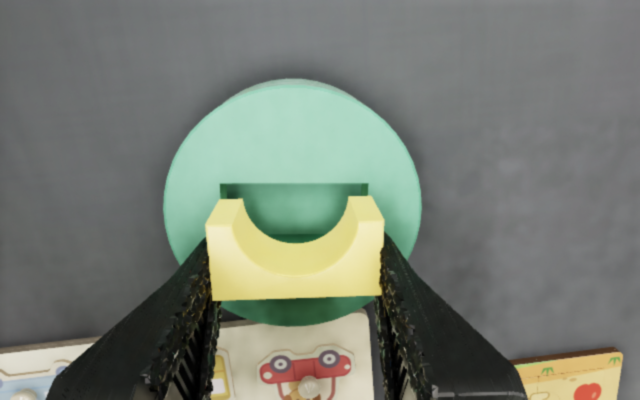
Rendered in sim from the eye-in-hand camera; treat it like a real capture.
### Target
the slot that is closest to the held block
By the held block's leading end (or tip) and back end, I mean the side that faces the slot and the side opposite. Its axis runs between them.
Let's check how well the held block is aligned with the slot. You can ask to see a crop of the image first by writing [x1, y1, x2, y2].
[140, 90, 440, 390]
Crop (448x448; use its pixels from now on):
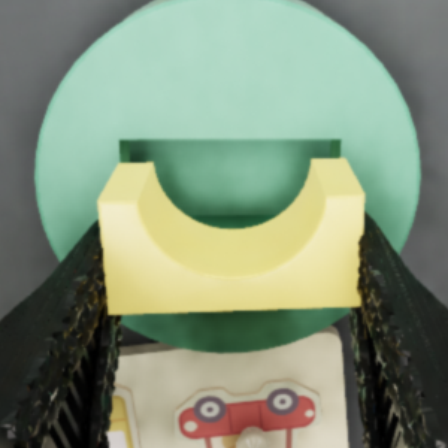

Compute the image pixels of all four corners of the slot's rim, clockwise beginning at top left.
x=118, y=139, x=341, y=139, x=335, y=238, x=124, y=240

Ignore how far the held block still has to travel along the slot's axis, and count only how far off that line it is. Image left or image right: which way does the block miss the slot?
Image right

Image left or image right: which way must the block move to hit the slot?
Image left

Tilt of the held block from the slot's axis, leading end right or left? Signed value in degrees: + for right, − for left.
+1

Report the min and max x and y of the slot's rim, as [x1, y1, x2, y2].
[118, 139, 341, 240]

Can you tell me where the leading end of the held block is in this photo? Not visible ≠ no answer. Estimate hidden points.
x=234, y=209

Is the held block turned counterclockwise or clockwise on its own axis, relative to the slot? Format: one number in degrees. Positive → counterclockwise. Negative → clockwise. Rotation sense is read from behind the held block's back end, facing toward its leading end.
+1

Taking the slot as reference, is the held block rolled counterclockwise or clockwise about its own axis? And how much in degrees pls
Counterclockwise, 1 deg

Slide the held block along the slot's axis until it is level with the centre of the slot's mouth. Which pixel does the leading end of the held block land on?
x=233, y=197

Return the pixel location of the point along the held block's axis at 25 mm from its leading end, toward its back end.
x=233, y=250

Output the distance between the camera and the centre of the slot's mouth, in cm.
18.0 cm

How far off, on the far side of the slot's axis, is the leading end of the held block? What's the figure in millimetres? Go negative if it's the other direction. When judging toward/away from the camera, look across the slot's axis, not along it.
+2.0

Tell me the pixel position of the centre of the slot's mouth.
x=231, y=190

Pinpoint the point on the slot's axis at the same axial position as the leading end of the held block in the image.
x=231, y=202

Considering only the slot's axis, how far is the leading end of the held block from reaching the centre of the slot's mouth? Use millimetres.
8.9 mm

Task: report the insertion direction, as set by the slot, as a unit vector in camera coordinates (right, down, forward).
[-0.06, -0.32, 0.95]
